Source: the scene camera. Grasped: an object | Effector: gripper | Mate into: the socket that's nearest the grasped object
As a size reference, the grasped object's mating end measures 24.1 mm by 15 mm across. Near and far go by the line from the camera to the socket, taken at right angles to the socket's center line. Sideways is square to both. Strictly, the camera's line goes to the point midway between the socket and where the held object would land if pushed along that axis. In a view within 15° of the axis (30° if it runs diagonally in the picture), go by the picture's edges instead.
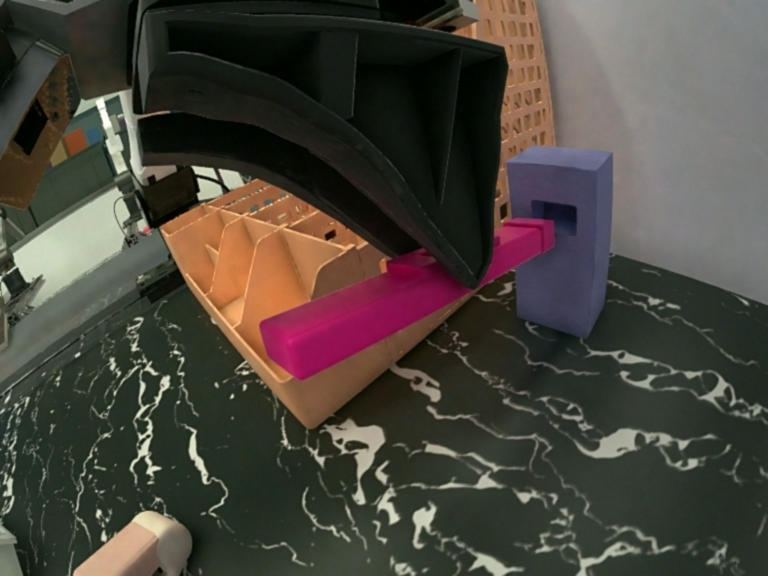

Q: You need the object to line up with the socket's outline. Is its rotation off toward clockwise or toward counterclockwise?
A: It's off toward counterclockwise.
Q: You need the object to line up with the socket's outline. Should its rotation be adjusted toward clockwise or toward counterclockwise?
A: It should be adjusted toward clockwise.
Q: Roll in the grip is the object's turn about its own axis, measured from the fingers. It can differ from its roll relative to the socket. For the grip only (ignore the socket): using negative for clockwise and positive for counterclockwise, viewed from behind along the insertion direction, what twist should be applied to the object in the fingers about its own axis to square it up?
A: 4°
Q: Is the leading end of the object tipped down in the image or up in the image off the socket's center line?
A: down
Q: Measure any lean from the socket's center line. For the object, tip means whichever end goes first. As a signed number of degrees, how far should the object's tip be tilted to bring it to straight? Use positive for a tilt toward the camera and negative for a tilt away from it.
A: +9°
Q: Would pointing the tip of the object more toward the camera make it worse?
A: No
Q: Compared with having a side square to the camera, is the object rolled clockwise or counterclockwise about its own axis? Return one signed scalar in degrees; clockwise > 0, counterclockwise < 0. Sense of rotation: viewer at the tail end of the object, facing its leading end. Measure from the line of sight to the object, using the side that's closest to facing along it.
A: 25
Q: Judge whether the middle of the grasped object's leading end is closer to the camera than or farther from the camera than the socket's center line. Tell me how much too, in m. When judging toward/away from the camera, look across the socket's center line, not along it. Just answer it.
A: farther, 0.0100 m
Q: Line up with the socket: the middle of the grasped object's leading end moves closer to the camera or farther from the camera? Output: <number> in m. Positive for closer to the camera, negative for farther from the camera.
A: 0.0100
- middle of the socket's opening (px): (553, 217)
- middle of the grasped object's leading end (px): (535, 231)
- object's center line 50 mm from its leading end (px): (486, 253)
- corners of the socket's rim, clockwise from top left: (530, 199), (576, 206), (576, 237), (532, 228)
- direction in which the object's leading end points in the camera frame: [0.74, -0.31, 0.59]
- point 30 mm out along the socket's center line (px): (531, 241)
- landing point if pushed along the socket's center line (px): (541, 225)
